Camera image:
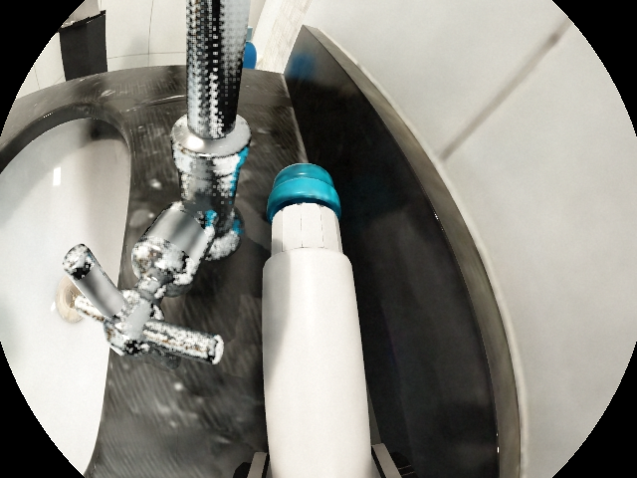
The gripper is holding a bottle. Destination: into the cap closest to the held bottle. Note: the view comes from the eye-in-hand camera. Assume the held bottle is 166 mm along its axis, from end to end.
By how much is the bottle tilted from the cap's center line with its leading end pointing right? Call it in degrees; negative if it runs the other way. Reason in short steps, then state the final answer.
Leading end at (304, 223)
50 mm back along its center line: (310, 324)
If it were straight, that would be at (308, 324)
The difference has a component of 2.1 px right
At about 2.4 px/mm, that's 2.1 / 2.4 = 0.9 mm
Its rear end leans asin(0.9 / 50) = 1° that way, so its leading end points left
So: -1

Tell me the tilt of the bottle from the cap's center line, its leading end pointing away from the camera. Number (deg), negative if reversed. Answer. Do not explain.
0

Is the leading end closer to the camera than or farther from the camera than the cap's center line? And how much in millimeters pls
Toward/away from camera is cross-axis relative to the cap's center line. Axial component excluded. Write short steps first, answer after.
Leading end at (304, 223), cap at (304, 218)
Gap along the axis ≈ 3.9 mm
Pushed straight in, it lands at (304, 216)
Its miss has a component of 2.0 px closer to the camera
Scale that way ≈ 1.1 px/mm
Offset = 2.0 / 1.1 = 1.8 mm
So: 1.8 mm closer
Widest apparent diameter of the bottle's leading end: 66 px
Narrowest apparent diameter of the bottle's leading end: 36 px
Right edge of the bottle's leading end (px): (337, 222)
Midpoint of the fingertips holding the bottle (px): (321, 473)
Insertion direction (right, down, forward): [-0.05, -0.87, 0.49]
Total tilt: 1 deg
